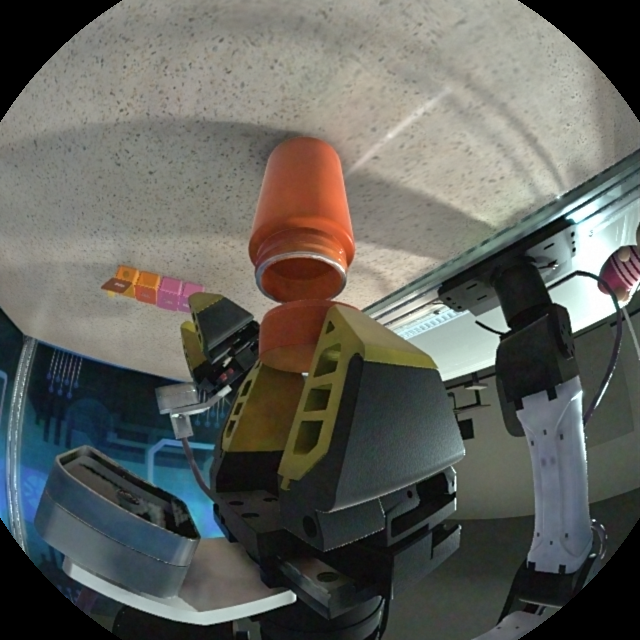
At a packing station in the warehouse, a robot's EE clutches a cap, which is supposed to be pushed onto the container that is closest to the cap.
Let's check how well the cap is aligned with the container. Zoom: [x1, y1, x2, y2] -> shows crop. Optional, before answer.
[230, 200, 400, 370]
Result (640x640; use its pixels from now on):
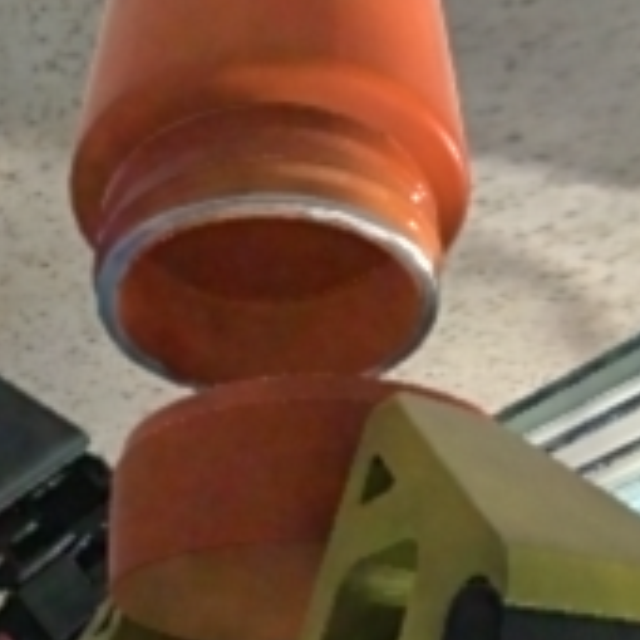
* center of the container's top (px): [267, 316]
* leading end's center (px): [318, 468]
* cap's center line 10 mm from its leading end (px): [319, 543]
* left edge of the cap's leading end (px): [123, 467]
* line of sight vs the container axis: 55°
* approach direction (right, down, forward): [-0.03, -0.89, 0.45]
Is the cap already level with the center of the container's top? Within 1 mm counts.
no
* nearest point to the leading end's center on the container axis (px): [266, 409]
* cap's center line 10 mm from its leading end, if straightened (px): [320, 542]
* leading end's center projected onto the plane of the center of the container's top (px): [316, 382]
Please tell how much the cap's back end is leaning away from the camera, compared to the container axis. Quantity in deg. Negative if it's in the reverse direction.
3
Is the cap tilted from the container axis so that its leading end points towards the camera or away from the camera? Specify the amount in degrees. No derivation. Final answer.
towards, 3°
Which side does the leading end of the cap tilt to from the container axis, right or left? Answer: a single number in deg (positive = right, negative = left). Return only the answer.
1
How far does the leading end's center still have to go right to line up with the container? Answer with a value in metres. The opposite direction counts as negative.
-0.0061
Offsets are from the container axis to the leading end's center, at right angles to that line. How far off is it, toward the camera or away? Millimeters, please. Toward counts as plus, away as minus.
-15.2 mm
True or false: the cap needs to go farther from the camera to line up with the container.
False
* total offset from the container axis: 0.0164 m
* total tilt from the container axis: 3°
